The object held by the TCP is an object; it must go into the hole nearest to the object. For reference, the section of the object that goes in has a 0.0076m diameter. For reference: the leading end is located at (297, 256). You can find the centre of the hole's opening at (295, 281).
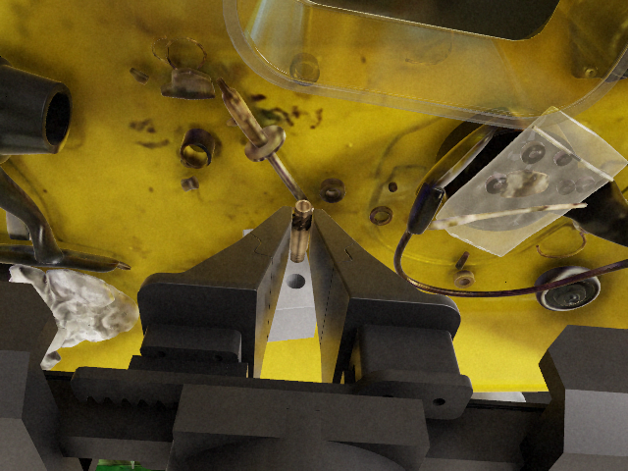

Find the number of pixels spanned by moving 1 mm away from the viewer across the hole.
1.8
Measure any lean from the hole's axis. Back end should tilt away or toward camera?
away
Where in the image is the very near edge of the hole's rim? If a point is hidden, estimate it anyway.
(294, 288)
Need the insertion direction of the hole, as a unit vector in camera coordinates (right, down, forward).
[-0.10, 0.70, 0.70]
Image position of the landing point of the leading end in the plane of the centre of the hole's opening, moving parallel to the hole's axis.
(295, 275)
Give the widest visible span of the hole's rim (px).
20 px
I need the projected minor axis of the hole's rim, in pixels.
15 px
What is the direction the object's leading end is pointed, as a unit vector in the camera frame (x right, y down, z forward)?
[-0.10, 0.60, 0.80]
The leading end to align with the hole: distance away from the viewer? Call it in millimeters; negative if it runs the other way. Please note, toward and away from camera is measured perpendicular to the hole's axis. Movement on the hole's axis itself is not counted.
-3.2
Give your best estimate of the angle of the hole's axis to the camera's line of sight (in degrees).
40°
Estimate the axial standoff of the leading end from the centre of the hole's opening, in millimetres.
12.4 mm
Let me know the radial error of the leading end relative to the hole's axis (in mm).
3.3 mm
